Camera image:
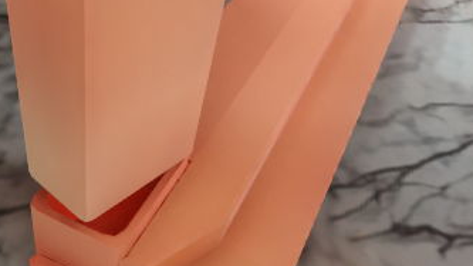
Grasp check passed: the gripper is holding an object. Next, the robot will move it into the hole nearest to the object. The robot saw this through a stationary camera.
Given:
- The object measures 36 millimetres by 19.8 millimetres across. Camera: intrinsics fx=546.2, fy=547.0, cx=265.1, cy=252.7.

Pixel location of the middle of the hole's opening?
(117, 172)
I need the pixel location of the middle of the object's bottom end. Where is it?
(115, 160)
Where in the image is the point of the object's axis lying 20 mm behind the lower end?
(119, 97)
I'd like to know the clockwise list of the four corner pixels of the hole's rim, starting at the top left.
(118, 112), (185, 145), (117, 242), (37, 203)
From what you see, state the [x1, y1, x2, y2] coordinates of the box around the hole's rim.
[37, 112, 185, 242]
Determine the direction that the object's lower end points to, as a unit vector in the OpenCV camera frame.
[-0.26, 0.54, 0.80]
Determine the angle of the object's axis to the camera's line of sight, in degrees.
42.2 degrees
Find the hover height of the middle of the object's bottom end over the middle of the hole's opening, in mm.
4 mm
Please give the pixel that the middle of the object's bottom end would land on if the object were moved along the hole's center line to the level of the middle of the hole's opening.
(114, 171)
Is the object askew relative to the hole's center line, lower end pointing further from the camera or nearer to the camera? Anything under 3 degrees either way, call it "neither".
neither
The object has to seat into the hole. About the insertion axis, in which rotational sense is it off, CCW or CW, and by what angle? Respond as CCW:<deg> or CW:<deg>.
CW:17.6
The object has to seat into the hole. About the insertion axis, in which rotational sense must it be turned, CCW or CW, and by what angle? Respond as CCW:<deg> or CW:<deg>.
CCW:17.6
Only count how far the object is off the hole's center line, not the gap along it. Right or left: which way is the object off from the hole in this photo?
It's off to the left.
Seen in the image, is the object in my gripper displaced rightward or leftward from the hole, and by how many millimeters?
Leftward, 1 mm
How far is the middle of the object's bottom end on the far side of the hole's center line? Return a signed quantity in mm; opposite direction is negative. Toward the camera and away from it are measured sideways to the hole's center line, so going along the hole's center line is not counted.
0
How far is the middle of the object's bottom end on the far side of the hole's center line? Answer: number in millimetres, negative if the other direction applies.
0
